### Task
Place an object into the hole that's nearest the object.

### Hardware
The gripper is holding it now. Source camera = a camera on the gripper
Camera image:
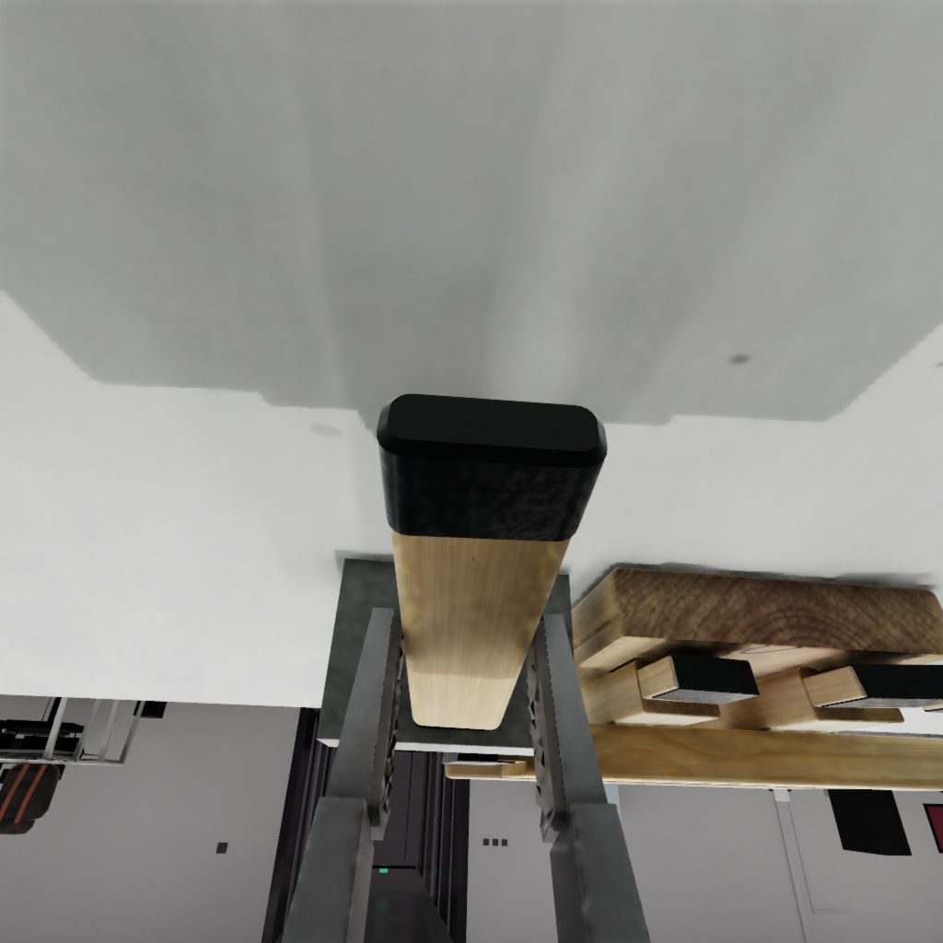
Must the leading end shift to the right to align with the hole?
yes
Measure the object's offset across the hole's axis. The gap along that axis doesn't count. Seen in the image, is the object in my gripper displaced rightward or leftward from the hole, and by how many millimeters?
Leftward, 1 mm
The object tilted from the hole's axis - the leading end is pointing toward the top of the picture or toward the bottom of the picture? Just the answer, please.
down
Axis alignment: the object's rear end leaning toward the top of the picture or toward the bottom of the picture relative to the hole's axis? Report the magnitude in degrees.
up, 8.0 deg
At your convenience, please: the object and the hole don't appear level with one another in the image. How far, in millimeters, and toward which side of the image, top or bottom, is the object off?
Toward the bottom, 1 mm
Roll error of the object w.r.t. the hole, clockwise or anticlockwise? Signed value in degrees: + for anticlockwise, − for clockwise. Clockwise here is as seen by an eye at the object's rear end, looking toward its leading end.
-1.3
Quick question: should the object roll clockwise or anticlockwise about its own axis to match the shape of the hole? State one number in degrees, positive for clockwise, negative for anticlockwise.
-1.3
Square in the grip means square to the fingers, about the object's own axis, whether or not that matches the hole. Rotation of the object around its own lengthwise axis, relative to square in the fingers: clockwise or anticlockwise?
clockwise
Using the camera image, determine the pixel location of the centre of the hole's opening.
(456, 711)
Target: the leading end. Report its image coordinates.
(457, 712)
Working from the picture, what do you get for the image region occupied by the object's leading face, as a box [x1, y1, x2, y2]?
[413, 695, 500, 730]
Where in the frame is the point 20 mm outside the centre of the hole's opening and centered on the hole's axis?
(462, 704)
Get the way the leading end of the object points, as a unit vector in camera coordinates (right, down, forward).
[-0.05, 0.61, 0.79]
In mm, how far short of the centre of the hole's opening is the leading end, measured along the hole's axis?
Unclear from nearly end-on: about 0 to 20 mm. A look from the side would help.
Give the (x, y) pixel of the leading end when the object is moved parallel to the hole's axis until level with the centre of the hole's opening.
(454, 716)
